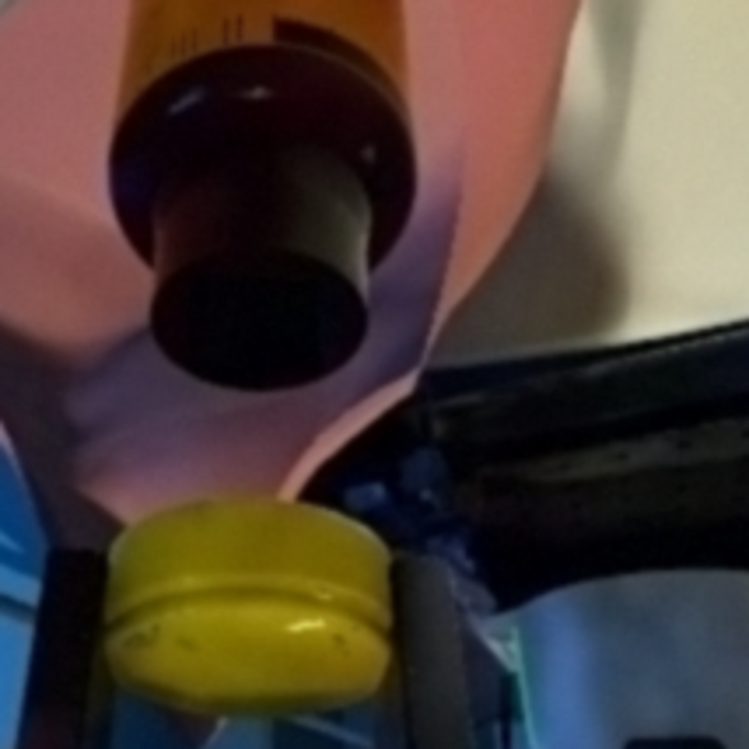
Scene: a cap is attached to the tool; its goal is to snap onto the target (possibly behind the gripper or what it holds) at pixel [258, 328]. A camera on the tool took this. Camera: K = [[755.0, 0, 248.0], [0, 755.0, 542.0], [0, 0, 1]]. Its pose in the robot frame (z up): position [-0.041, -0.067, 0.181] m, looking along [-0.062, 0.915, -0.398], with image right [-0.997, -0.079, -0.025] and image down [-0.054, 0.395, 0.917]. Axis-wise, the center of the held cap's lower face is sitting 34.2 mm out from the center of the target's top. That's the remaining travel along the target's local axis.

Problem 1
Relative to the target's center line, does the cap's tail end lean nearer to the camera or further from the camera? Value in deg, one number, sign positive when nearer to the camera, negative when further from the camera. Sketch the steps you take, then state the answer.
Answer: If it were straight, the cap would be seen about 69° from end-on
It's seen about 62° from end-on
Its tail end leans 69 - 62 = 7° nearer to the camera, so its leading end points further from the camera
Answer: 7
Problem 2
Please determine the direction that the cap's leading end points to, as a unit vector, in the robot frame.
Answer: [-0.02, 0.12, -0.99]
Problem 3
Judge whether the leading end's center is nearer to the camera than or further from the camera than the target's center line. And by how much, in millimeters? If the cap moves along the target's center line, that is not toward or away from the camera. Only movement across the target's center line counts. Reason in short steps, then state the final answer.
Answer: Leading end at (250, 576), target at (258, 328)
Gap along the axis ≈ 34.2 mm
Pushed straight on, it lands at (255, 376)
Its miss has a component of 48.3 px further from the camera
Scale that way ≈ 4.09 px/mm
Offset = 48.3 / 4.09 = 11.8 mm
Answer: Further, 11.8 mm
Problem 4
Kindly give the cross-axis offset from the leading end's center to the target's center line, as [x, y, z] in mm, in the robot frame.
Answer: [0.6, -11.8, 0.0]
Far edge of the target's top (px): (256, 392)
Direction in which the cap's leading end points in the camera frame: [0.03, -0.86, 0.51]
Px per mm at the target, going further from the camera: 4.5
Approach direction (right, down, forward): [0.02, -0.92, 0.40]
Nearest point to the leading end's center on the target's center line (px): (253, 543)
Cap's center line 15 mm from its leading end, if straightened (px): (247, 680)
